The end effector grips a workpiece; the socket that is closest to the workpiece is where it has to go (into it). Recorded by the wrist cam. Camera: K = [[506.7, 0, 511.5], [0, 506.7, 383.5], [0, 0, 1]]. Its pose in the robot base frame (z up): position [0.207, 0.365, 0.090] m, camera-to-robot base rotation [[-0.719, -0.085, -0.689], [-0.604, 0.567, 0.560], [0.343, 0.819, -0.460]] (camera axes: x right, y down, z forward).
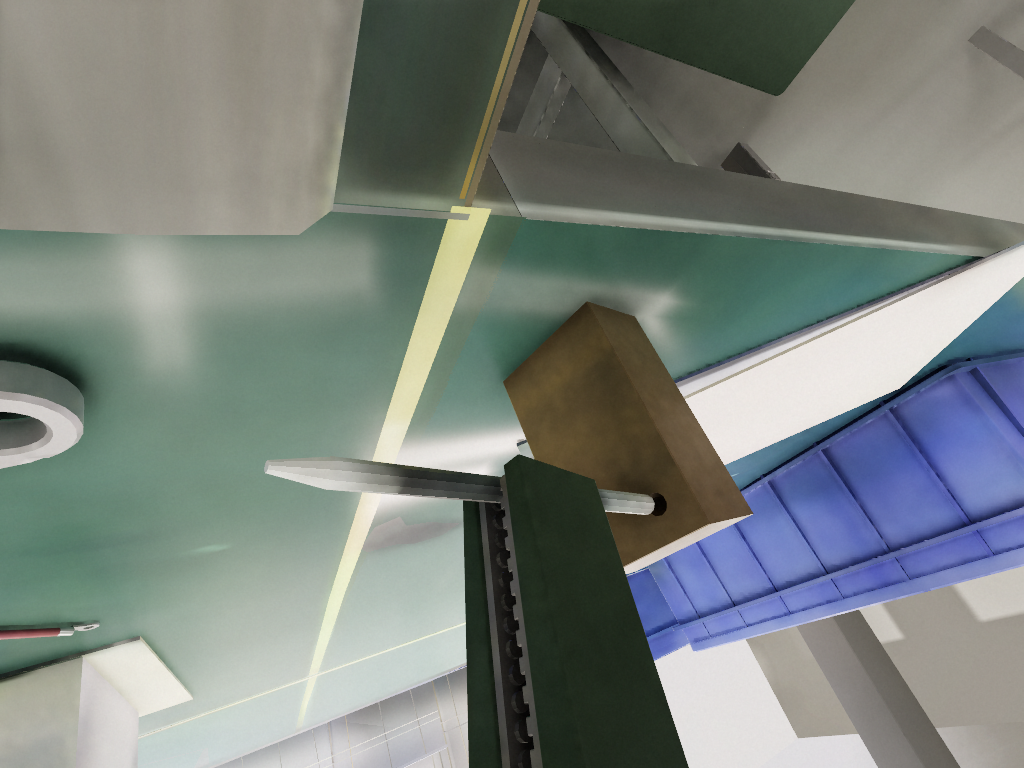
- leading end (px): (648, 504)
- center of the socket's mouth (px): (656, 504)
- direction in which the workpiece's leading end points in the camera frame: [0.74, 0.21, 0.64]
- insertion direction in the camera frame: [0.72, 0.09, 0.69]
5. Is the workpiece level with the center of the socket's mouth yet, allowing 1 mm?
yes
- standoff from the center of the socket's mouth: 0.7 mm
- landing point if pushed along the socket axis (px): (649, 504)
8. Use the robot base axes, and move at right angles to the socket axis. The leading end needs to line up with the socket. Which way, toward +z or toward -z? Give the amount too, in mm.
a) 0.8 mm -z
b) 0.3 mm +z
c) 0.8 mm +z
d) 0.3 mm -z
c
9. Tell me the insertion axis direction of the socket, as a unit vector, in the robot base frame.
[-1.00, 0.00, 0.00]
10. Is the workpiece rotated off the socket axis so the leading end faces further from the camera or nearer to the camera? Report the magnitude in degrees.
1 degree nearer
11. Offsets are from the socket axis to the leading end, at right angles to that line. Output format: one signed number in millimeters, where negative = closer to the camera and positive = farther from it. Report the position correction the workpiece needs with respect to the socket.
-2.2
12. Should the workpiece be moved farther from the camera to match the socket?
No
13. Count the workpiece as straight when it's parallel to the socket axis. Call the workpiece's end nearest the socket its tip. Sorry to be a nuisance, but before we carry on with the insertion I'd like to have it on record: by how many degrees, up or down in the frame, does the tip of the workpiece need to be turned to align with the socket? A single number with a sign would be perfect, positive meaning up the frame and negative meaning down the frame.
+8°
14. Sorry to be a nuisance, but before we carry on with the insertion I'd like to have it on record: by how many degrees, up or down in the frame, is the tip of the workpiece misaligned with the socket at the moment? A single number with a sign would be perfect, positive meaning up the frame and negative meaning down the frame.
-8°
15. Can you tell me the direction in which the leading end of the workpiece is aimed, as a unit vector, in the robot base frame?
[-0.99, 0.03, 0.13]
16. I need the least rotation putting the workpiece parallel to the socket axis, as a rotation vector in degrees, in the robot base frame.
[0, -8, 1]
